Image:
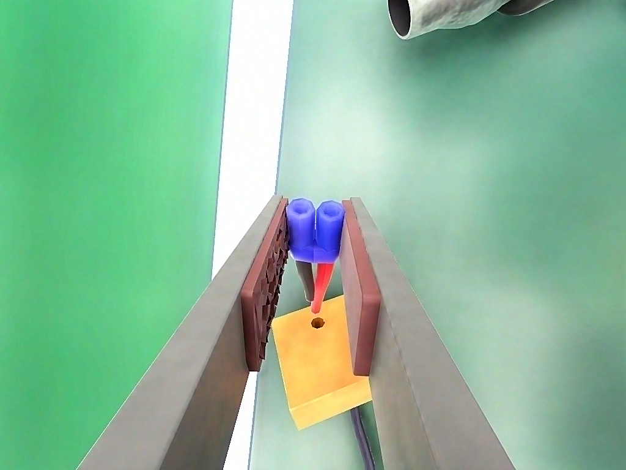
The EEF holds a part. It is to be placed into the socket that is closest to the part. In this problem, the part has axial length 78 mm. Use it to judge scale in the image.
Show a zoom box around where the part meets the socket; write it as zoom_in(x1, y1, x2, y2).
zoom_in(250, 240, 350, 340)
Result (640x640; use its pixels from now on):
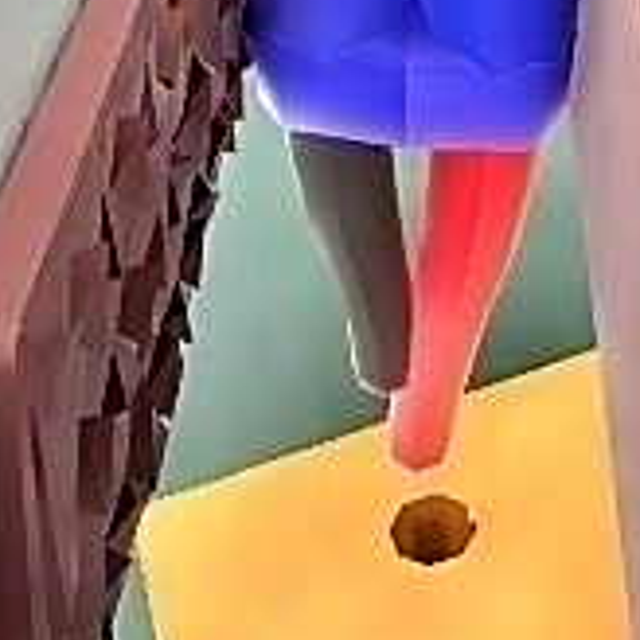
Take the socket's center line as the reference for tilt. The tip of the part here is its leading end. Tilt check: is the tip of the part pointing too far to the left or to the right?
left
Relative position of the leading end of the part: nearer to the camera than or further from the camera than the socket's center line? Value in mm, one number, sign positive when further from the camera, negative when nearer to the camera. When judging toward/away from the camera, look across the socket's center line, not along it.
0
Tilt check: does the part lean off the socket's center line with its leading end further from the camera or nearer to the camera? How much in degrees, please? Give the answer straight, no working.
18 degrees further
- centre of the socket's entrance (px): [432, 529]
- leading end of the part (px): [418, 454]
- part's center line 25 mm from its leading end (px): [424, 316]
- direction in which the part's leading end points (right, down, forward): [-0.01, 0.61, 0.79]
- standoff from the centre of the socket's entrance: 10 mm
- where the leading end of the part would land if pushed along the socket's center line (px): [436, 531]
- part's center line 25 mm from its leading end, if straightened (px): [369, 237]
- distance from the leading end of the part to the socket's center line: 0 mm
